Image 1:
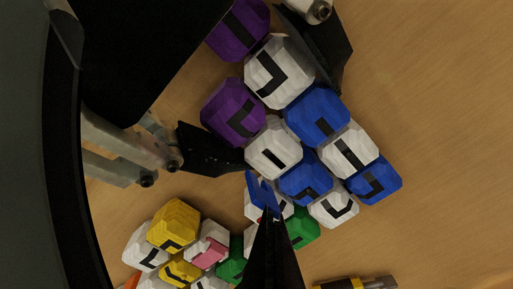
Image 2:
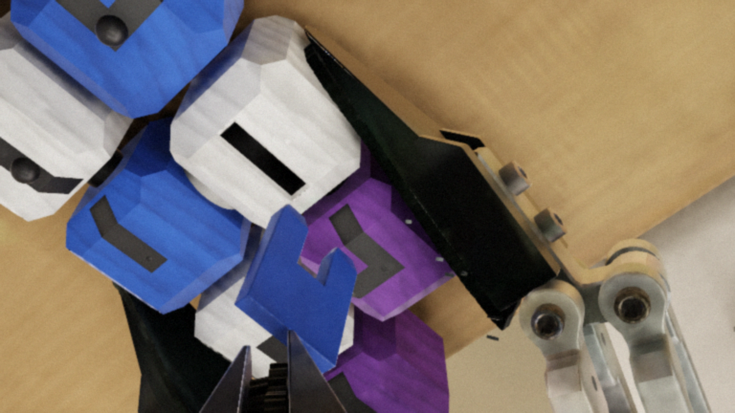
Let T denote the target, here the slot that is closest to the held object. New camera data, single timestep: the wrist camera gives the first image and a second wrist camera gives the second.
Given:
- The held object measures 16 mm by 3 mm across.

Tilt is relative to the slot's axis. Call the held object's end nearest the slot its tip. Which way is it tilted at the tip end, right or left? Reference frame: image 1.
left
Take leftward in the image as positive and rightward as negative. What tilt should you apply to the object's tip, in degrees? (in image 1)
-8°
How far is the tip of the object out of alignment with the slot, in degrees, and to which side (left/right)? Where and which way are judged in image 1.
8 degrees, left
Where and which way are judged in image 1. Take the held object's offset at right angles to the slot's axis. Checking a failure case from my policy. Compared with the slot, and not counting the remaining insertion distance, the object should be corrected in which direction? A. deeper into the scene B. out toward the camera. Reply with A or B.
A
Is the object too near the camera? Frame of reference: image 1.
Yes
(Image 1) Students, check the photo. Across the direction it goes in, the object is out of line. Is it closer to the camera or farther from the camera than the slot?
Closer
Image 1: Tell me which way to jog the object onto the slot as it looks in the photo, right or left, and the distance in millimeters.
Right, 10.1 millimeters
